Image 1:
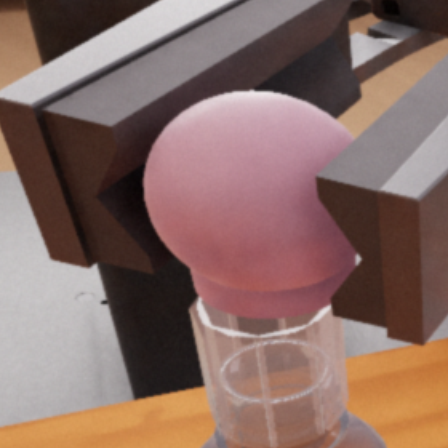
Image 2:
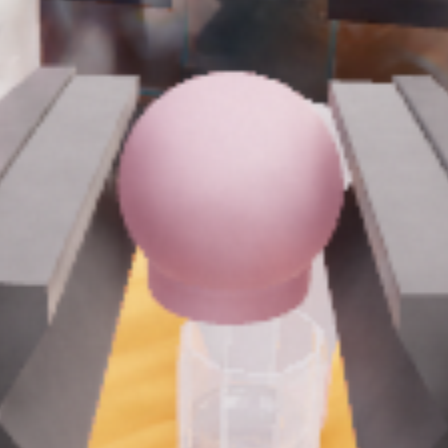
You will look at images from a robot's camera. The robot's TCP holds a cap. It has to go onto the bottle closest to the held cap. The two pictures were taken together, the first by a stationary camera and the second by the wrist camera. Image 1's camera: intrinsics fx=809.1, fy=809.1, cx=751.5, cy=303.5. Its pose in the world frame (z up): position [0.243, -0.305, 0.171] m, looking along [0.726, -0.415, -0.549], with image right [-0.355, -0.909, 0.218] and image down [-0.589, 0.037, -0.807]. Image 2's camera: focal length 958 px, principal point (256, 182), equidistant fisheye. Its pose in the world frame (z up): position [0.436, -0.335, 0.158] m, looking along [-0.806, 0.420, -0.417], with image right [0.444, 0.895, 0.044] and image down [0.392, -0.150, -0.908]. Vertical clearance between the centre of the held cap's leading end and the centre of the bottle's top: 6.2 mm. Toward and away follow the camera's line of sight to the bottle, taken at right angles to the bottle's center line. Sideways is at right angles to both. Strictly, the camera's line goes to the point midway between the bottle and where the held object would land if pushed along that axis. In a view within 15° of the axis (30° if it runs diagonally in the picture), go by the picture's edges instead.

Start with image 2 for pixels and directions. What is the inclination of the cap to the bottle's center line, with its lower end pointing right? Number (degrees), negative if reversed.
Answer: 0.6
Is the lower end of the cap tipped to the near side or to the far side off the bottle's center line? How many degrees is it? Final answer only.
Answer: 1.2° to the near side
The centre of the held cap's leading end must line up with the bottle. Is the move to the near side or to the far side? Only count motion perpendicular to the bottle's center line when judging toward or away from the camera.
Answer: Near side
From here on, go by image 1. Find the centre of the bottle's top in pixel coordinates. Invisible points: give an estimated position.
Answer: (267, 301)
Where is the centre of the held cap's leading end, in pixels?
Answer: (278, 276)
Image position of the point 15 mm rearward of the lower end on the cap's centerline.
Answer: (266, 179)
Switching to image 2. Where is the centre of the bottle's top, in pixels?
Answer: (253, 334)
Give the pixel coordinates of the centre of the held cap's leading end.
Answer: (228, 284)
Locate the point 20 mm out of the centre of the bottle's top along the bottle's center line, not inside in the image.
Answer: (260, 185)
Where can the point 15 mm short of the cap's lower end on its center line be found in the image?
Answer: (231, 168)
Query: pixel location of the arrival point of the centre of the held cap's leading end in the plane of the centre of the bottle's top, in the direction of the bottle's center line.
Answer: (227, 326)
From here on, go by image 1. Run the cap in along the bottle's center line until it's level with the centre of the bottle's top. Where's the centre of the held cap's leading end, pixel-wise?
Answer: (283, 312)
